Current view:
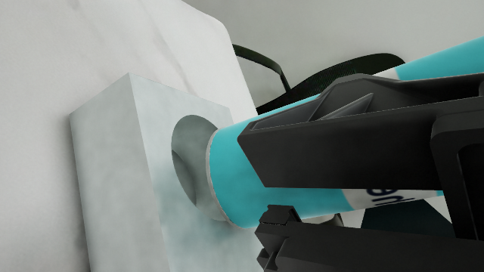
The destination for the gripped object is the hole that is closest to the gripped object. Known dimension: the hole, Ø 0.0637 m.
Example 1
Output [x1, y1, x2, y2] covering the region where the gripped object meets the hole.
[100, 42, 330, 272]
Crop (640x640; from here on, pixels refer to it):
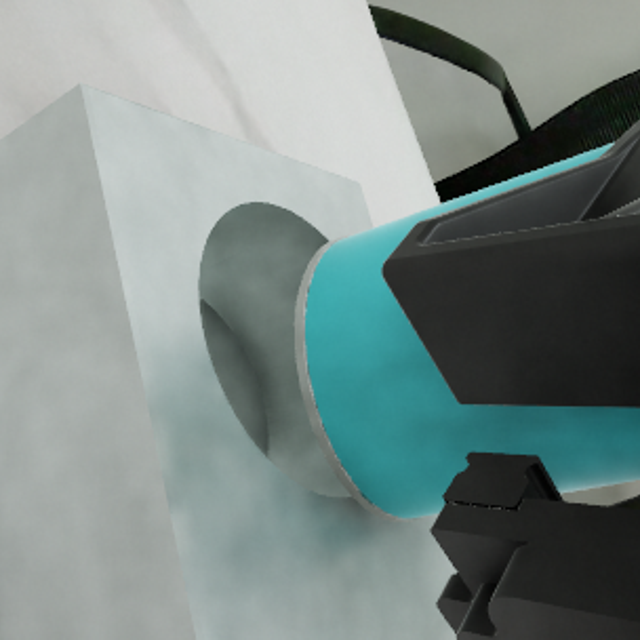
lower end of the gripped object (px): (381, 374)
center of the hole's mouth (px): (310, 342)
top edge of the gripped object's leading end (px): (339, 238)
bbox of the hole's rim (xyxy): [198, 201, 398, 497]
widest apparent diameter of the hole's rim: 313 px
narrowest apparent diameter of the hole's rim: 171 px
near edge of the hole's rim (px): (216, 376)
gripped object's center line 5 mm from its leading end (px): (401, 369)
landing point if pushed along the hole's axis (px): (367, 379)
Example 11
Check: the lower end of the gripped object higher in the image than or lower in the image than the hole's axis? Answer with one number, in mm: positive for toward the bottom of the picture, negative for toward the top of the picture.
+12.0
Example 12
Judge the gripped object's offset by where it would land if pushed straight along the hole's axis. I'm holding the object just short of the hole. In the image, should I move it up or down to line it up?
up
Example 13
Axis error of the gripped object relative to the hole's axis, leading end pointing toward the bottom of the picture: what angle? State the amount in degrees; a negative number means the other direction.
-6
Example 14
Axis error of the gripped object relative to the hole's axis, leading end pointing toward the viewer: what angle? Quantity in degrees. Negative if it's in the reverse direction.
-1
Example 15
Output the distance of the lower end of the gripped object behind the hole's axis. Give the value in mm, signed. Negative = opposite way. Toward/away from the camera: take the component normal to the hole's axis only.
+15.9
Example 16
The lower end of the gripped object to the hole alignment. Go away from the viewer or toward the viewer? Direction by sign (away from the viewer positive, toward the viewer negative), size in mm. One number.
-15.9
